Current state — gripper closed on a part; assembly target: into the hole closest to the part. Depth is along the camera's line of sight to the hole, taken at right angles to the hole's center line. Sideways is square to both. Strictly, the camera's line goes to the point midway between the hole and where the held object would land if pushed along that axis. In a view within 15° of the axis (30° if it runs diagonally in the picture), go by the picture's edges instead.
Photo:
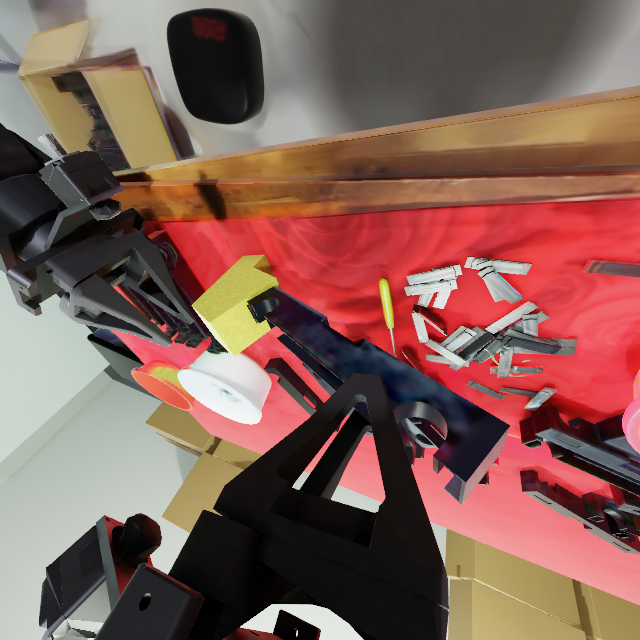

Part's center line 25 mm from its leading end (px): (278, 312)
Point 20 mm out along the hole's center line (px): (276, 313)
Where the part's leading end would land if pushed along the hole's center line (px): (263, 302)
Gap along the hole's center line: 2.7 mm
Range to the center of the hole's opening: 24.9 cm
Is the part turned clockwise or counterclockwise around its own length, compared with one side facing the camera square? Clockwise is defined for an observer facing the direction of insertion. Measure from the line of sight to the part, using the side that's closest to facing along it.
Clockwise
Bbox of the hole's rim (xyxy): [246, 287, 281, 324]
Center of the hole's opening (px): (265, 305)
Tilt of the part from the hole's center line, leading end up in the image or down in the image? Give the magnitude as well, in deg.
3° up
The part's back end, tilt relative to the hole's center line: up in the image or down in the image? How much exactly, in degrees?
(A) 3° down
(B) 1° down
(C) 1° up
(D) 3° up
A
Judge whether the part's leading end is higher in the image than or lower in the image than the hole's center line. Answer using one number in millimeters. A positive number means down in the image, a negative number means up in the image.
-2.3
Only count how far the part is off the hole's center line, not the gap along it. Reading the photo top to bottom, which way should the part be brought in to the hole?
Toward the bottom
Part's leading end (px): (265, 303)
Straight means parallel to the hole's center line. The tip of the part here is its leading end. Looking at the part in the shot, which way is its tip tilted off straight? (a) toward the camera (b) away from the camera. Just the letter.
b
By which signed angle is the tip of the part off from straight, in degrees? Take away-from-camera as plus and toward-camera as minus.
+4°
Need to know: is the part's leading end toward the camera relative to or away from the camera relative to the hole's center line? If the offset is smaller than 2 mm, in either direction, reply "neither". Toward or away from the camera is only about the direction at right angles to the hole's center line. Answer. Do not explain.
Toward
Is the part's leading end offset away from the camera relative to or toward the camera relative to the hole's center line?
Toward
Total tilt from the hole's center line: 5°
